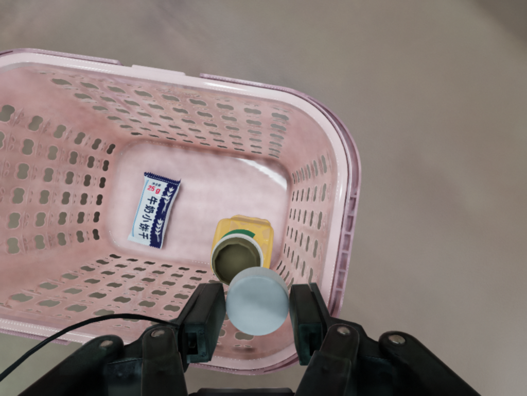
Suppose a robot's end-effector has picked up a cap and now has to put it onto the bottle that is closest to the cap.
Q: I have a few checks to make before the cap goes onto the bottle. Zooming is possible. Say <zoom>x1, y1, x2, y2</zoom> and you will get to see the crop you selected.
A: <zoom>180, 170, 350, 340</zoom>
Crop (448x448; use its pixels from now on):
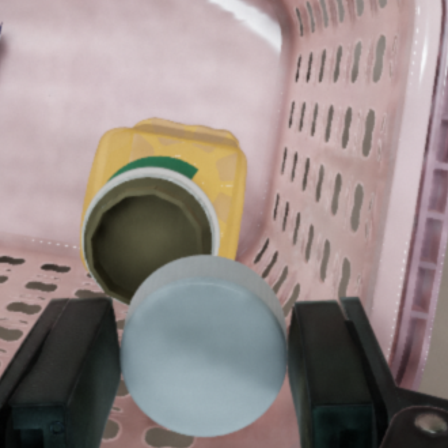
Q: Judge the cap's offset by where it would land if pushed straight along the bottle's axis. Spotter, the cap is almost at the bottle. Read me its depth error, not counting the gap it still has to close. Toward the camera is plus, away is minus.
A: -8.5 mm
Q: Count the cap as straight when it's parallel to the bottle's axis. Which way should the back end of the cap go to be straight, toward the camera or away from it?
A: Toward the camera, by 8°.
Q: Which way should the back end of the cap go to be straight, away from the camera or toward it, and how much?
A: Toward the camera, 8 degrees.
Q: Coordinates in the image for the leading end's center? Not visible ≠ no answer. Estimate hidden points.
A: [205, 332]
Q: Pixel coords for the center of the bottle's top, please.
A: [144, 248]
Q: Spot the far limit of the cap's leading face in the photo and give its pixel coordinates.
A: [183, 404]
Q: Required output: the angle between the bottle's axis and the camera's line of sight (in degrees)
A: 14°
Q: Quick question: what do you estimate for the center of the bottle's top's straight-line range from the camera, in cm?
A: 19.9 cm
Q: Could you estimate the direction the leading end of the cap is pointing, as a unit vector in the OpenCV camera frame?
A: [0.02, -0.12, 0.99]
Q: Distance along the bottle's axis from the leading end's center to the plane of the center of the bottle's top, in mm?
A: Can't tell exactly from nearly end-on: roughly 16 to 37 mm. A look from the side would help.
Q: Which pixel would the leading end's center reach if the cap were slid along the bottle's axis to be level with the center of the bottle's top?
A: [208, 298]
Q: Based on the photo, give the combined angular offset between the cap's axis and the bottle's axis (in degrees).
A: 8°
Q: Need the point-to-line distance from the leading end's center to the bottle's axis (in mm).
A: 22.8 mm
